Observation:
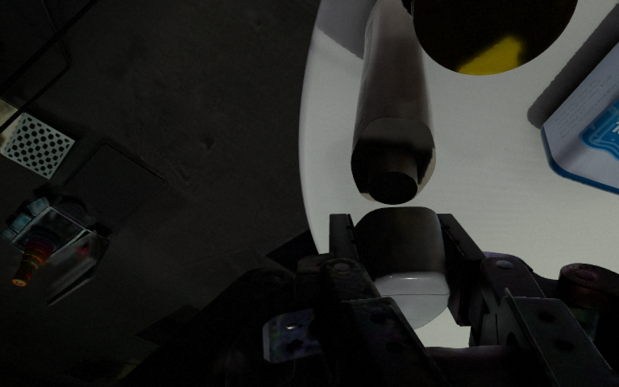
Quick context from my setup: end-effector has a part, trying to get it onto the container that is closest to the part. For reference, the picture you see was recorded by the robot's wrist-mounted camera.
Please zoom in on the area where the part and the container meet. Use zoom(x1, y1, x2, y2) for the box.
zoom(280, 120, 490, 330)
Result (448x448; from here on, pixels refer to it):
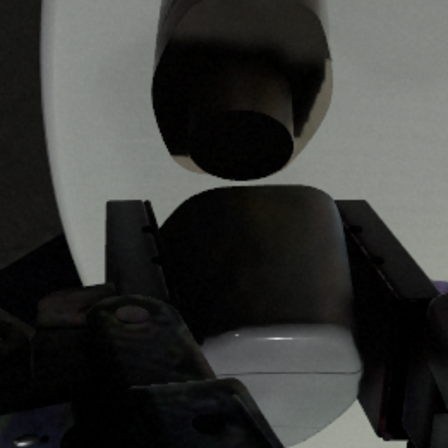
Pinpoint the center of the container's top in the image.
(241, 147)
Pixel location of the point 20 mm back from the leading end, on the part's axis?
(258, 382)
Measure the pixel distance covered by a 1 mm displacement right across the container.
5.9
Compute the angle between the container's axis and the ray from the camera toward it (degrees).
47.8 degrees
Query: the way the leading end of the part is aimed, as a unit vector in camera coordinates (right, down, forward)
[-0.03, -0.82, 0.57]
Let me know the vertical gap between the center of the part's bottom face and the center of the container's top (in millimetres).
22.5 mm
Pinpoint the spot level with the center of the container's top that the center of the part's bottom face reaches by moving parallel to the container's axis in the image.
(241, 157)
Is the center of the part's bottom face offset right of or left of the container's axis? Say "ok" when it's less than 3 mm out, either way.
ok
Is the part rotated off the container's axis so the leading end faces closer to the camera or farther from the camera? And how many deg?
closer, 7.4 degrees
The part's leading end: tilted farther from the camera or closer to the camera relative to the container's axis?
closer
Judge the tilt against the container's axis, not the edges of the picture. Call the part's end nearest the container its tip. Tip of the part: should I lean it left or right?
Right.
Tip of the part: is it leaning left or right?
Left.
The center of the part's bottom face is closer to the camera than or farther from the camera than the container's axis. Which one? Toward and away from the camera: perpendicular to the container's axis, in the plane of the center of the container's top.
farther
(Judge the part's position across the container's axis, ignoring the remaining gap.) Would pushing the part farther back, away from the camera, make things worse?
Yes
